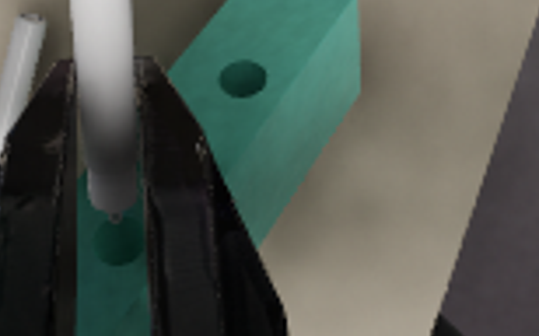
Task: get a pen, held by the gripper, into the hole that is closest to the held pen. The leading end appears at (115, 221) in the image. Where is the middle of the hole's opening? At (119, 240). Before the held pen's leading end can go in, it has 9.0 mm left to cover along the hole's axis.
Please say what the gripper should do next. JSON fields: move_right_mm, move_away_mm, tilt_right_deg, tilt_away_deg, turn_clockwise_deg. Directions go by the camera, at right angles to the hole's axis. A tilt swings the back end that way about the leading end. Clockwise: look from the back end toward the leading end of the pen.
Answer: {"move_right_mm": -0.5, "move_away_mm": 2.4, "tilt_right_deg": -12, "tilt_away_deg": -11, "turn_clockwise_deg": 0}
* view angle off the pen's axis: 47 degrees
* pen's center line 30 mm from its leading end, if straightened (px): (73, 107)
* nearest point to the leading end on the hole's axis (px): (108, 211)
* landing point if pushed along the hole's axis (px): (126, 250)
